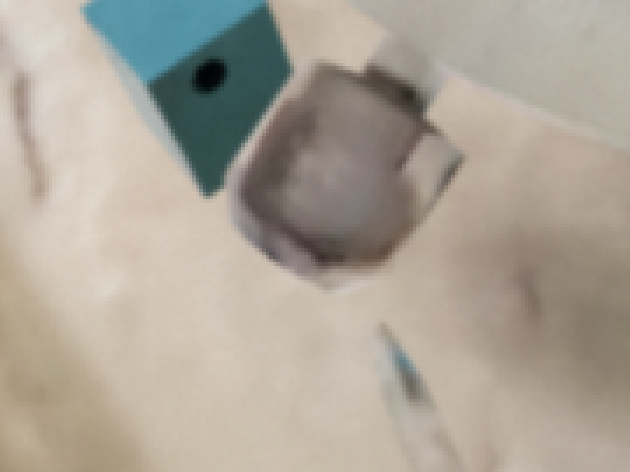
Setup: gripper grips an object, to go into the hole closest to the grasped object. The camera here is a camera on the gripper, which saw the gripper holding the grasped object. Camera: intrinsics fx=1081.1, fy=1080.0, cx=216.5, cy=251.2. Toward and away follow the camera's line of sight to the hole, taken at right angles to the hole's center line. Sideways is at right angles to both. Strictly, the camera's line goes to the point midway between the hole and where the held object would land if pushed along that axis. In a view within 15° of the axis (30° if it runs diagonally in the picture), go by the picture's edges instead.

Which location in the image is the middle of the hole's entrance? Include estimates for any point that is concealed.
(209, 76)

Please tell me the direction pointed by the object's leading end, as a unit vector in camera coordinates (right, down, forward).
[-0.14, -0.54, 0.83]

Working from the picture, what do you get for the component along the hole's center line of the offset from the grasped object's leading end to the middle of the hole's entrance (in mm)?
80.7 mm

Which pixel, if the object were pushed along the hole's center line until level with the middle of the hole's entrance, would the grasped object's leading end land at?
(183, 109)

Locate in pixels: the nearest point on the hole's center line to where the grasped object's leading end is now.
(411, 291)

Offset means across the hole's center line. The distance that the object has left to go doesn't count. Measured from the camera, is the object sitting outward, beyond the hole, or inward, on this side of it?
Outward

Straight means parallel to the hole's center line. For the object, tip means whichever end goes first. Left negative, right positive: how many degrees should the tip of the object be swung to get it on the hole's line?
-11°

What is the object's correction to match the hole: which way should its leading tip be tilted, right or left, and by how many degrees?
Left, 11 degrees

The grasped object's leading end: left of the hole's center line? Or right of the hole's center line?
left

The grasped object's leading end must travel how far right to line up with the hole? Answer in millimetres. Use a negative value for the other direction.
10.0

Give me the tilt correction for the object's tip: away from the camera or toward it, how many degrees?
Toward the camera, 22°

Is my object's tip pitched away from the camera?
Yes.
